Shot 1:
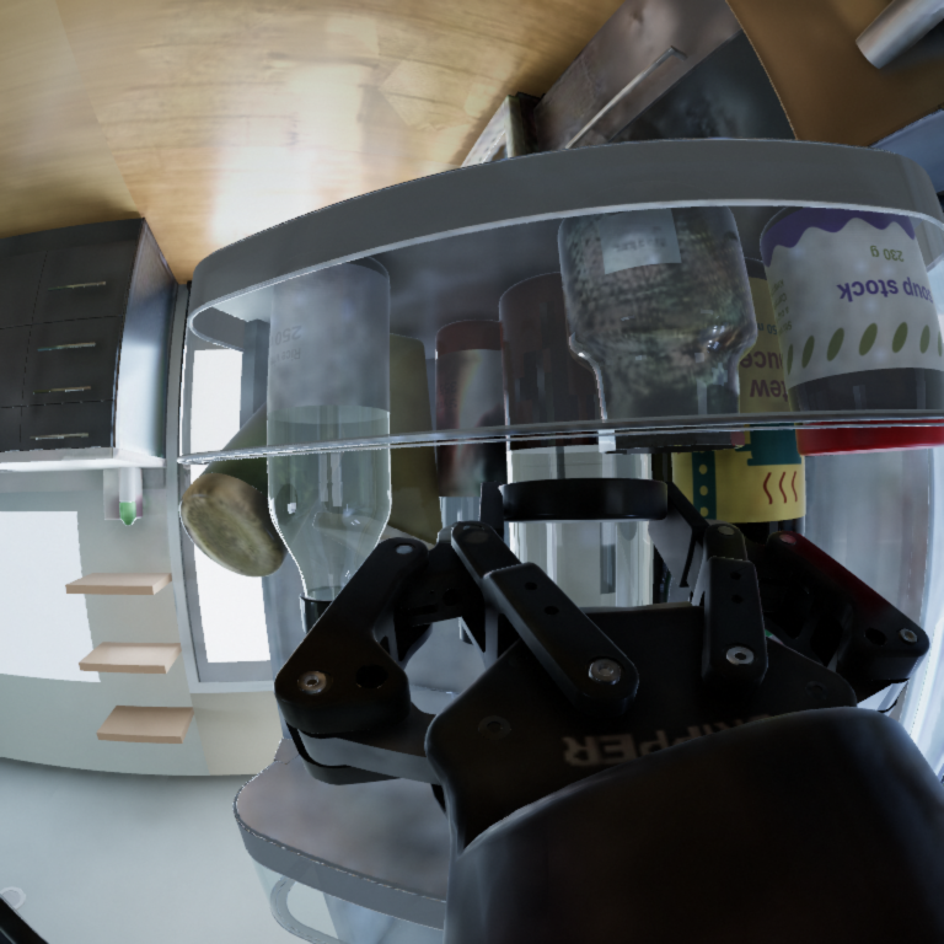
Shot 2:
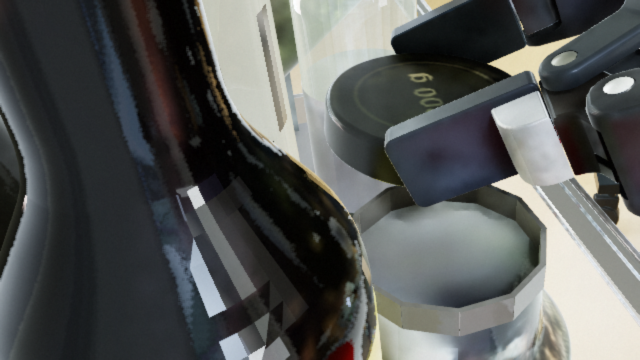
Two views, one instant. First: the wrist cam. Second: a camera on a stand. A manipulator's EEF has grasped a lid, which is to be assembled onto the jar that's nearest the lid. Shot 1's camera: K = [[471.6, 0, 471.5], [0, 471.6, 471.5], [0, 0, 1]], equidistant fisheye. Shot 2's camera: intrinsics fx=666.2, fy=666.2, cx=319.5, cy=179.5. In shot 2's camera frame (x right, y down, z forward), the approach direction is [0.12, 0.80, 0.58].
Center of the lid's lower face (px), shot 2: (425, 131)

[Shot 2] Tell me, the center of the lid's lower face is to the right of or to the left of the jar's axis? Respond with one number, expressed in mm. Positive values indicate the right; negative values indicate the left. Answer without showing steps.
-4.0

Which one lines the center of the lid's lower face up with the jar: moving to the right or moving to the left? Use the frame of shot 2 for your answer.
Right
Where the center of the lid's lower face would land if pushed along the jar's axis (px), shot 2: (427, 164)
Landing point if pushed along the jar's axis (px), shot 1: (581, 452)
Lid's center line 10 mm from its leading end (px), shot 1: (582, 515)
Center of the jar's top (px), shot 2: (443, 235)
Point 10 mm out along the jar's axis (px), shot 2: (443, 205)

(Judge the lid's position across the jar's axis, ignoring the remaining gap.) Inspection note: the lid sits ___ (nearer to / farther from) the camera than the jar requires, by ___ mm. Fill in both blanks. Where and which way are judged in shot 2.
Farther from, 32.3 mm

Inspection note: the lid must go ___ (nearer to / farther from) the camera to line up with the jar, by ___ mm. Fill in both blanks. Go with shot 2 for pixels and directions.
Nearer to, 32.3 mm
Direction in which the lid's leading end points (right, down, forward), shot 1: [0.01, -0.99, 0.12]
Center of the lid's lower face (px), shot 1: (582, 486)
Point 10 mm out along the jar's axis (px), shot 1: (672, 479)

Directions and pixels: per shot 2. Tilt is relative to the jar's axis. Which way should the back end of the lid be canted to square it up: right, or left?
It should be canted left.
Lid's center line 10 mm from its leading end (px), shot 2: (428, 100)

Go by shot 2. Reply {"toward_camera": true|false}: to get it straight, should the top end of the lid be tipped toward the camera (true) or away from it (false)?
{"toward_camera": true}

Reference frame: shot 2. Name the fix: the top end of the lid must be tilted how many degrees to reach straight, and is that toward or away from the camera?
1.6 degrees toward the camera
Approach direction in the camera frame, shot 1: [-0.02, -1.00, 0.02]
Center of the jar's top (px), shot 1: (671, 450)
